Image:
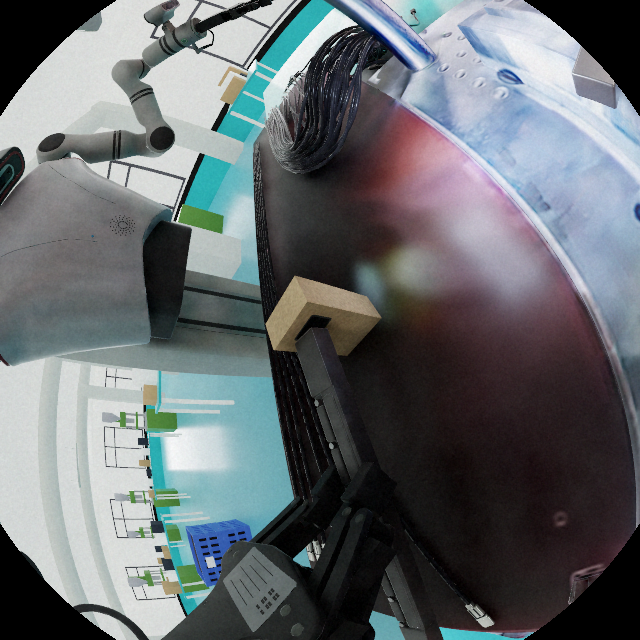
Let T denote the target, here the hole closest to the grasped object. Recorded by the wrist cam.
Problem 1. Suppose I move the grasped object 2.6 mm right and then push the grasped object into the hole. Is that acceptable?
Not yet. Tilt the grasped object's rear end 5° right and 11° to the near side, pivoting on its leading end. Then make that move, and push it straight in.
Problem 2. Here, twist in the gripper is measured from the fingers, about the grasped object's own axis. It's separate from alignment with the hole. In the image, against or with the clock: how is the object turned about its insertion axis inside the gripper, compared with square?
with the clock
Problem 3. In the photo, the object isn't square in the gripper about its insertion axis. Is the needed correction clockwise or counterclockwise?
Counterclockwise
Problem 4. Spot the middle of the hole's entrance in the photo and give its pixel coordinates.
x=312, y=329
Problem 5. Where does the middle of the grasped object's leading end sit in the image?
x=310, y=335
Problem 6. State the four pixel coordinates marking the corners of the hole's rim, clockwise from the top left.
x=312, y=316, x=330, y=319, x=313, y=341, x=295, y=339
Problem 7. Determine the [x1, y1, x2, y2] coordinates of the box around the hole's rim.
[295, 316, 330, 341]
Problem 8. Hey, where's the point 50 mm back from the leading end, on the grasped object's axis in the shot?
x=341, y=422
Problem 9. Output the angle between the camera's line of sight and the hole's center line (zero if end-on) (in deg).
54°
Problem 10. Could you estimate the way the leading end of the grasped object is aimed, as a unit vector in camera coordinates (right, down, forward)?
[-0.31, -0.84, 0.45]
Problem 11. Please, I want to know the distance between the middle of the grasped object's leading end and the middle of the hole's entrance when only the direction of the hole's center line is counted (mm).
3.3 mm
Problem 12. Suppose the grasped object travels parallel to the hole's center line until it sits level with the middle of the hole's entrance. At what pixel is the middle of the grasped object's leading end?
x=308, y=331
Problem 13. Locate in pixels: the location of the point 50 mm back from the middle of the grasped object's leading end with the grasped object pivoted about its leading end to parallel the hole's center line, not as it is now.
x=347, y=416
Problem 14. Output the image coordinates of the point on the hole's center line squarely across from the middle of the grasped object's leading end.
x=314, y=333
